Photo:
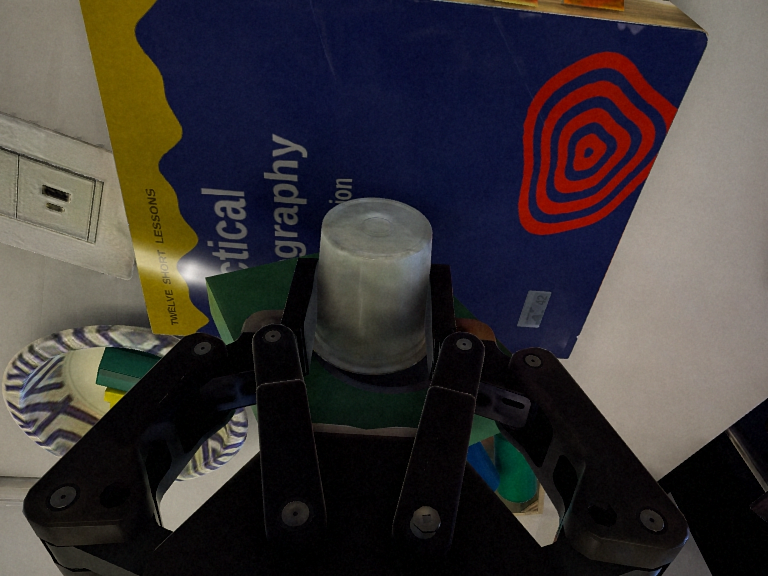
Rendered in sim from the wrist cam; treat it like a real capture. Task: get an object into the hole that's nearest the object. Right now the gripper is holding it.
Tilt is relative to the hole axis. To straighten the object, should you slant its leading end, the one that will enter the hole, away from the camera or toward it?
toward

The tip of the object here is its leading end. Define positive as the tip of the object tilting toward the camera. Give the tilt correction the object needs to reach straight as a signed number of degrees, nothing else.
3

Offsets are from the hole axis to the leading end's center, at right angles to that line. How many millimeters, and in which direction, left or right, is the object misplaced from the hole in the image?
6 mm, left

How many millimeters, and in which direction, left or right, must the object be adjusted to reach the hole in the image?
6 mm, right

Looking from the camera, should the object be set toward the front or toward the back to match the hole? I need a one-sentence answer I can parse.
It should be set toward the front.

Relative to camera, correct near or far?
Near

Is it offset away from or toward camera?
Away
